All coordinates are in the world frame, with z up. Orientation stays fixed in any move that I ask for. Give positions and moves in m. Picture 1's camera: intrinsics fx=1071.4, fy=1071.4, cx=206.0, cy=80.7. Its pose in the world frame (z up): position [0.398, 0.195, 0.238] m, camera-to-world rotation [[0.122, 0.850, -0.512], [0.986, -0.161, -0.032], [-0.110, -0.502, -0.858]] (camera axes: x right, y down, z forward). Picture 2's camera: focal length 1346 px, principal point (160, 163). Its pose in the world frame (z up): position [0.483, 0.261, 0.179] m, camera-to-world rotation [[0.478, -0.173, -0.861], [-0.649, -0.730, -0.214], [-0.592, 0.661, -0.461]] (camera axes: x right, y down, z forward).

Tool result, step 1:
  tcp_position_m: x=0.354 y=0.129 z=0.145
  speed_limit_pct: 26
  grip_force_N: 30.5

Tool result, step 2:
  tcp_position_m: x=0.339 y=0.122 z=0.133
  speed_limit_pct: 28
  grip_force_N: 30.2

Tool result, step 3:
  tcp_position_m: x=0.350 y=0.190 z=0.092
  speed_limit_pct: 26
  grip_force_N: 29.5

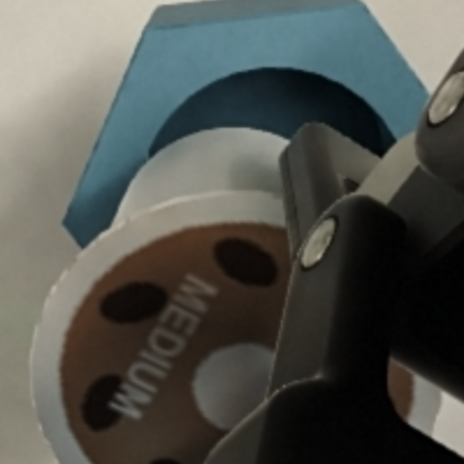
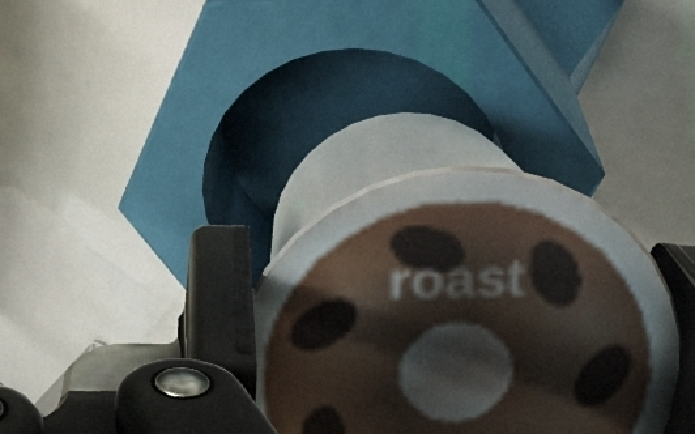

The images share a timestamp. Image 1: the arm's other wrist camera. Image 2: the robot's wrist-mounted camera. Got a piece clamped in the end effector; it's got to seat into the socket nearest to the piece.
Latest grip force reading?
29.5 N
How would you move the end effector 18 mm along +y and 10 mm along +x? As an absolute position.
x=0.360 y=0.208 z=0.092
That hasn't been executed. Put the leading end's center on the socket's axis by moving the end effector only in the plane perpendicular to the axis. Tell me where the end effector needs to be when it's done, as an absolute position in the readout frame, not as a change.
x=0.348 y=0.198 z=0.094
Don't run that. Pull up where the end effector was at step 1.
x=0.354 y=0.129 z=0.145
